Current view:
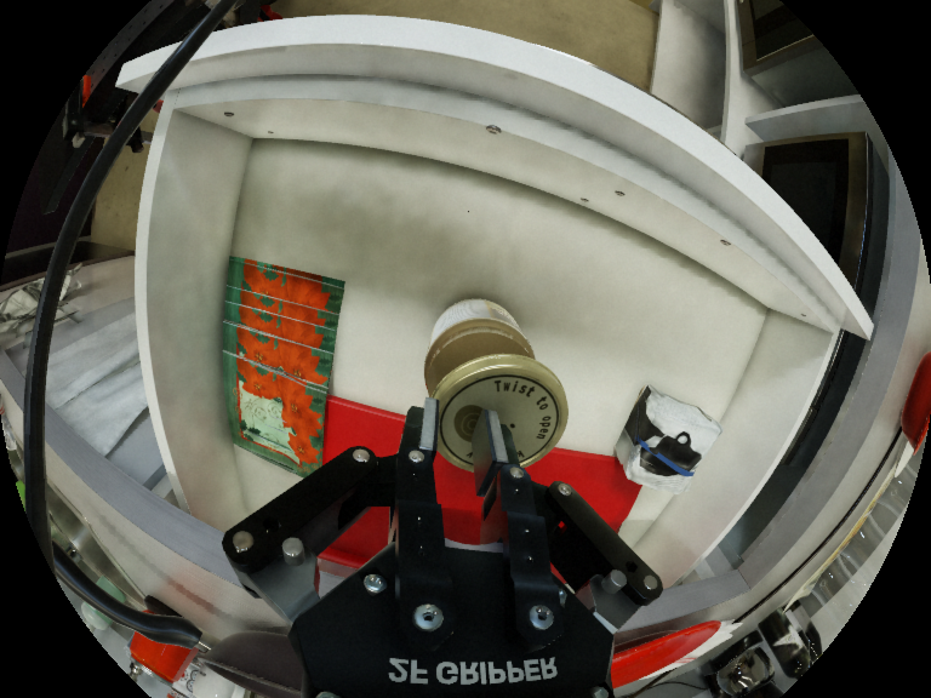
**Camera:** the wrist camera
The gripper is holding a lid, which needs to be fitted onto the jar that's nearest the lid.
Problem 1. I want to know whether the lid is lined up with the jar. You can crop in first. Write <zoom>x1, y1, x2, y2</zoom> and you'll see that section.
<zoom>350, 240, 620, 510</zoom>
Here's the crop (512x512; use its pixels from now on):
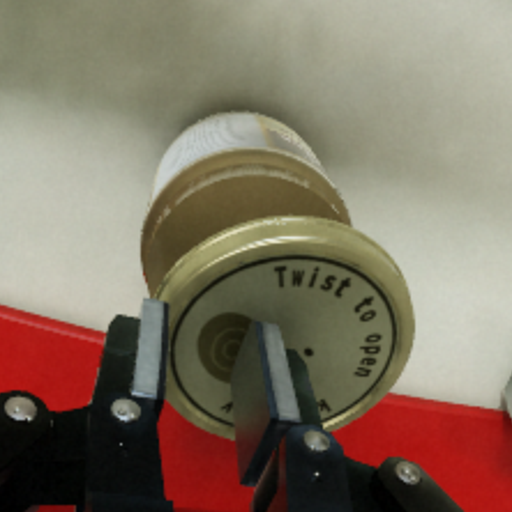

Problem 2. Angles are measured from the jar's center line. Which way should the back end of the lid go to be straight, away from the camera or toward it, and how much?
Toward the camera, 6 degrees.

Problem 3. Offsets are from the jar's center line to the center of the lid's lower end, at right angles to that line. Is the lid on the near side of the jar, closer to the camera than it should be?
No

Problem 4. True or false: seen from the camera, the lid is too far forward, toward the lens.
False
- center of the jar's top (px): (251, 275)
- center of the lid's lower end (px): (281, 334)
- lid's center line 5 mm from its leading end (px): (283, 345)
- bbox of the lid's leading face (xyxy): [146, 214, 409, 426]
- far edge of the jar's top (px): (268, 361)
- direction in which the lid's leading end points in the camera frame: [-0.05, -0.43, 0.90]
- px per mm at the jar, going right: 3.2
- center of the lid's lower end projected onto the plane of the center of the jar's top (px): (270, 284)
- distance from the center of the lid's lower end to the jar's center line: 7 mm
